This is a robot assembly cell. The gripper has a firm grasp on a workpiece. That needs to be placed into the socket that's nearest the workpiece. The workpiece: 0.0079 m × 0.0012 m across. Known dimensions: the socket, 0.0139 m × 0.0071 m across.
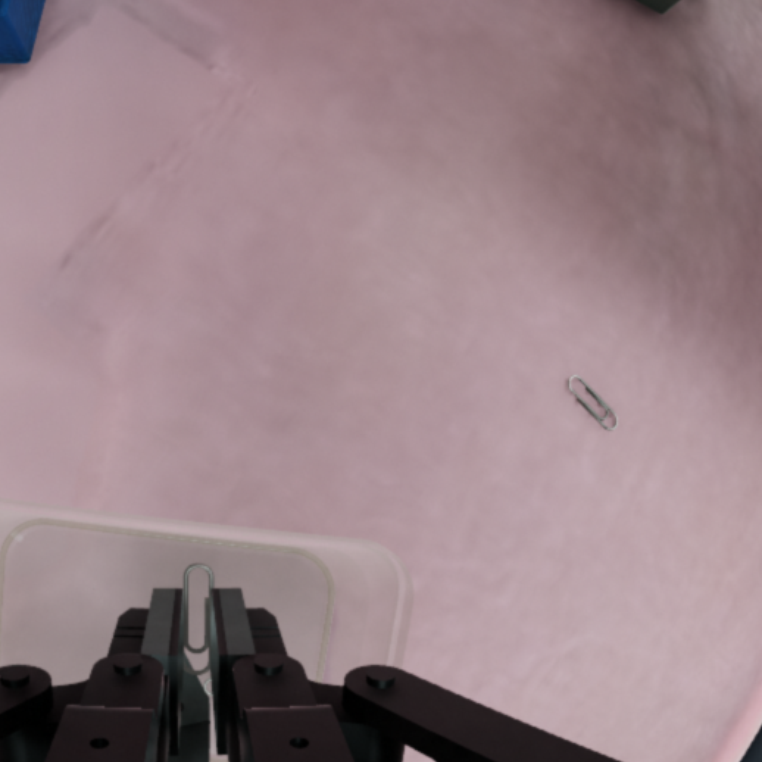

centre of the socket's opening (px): (154, 706)
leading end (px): (196, 674)
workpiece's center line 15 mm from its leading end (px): (196, 617)
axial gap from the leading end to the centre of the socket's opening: 8 mm
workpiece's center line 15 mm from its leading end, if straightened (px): (196, 615)
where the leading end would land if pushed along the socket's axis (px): (196, 706)
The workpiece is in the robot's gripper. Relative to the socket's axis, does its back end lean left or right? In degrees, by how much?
left, 0.5°
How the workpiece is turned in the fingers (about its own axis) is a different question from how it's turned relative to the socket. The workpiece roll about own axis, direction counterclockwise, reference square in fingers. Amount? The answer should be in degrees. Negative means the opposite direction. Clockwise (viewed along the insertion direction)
-6.2
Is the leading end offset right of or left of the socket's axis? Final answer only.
right
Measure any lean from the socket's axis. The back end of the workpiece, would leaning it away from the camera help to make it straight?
Yes
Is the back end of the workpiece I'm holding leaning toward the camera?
Yes.
